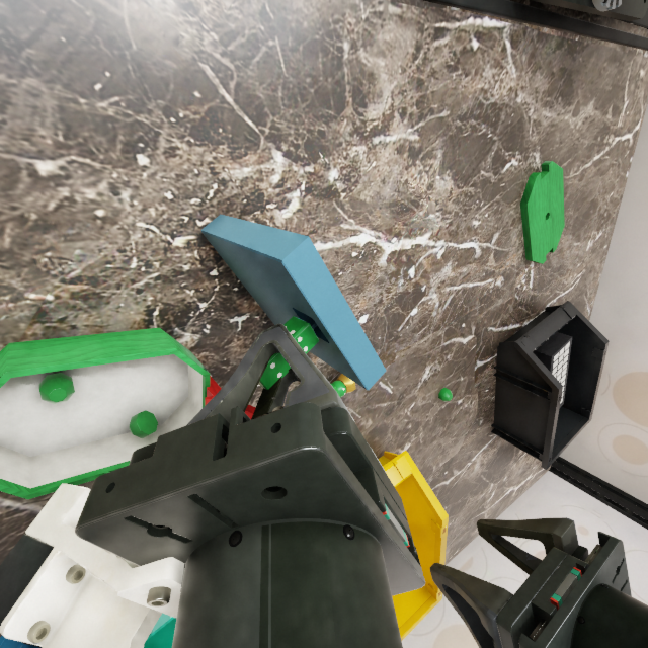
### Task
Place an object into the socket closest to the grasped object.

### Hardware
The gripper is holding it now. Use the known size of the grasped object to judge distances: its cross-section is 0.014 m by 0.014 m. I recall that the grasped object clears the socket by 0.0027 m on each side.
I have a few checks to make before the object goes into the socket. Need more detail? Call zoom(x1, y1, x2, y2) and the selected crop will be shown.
zoom(250, 270, 360, 380)
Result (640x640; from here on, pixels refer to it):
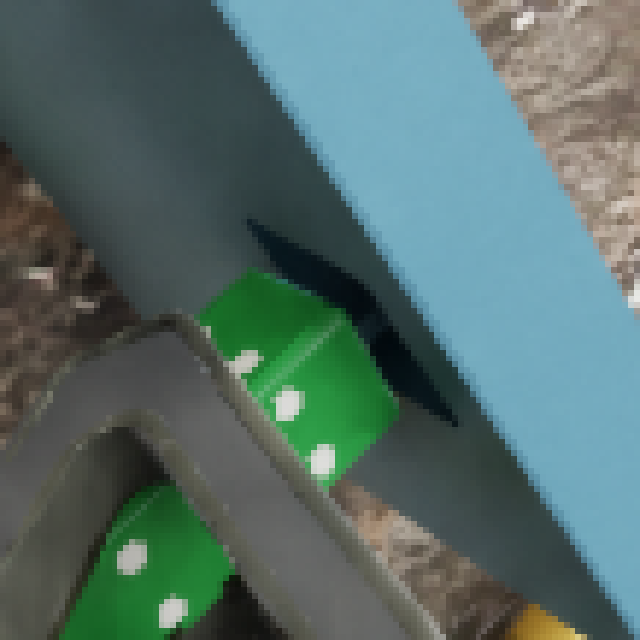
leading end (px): (328, 337)
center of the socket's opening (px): (351, 322)
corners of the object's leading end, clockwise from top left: (248, 258), (345, 302), (410, 416), (313, 368)
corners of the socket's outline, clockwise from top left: (237, 212), (362, 280), (466, 433), (341, 358)
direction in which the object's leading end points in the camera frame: [0.67, -0.66, 0.34]
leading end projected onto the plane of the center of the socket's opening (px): (341, 324)

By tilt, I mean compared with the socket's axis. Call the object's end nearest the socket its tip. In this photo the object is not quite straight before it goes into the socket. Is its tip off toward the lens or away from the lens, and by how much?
Away from the lens, 6°

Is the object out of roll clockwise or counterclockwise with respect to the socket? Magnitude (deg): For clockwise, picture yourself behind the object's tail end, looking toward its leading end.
1° clockwise

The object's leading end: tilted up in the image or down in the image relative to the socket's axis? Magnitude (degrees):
1° down

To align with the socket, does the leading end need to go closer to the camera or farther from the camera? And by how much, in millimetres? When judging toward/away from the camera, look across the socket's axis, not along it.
Can't tell exactly from this view: somewhere between 6.0 mm closer and 4.0 mm farther. I'd look again from closer, or from another side.
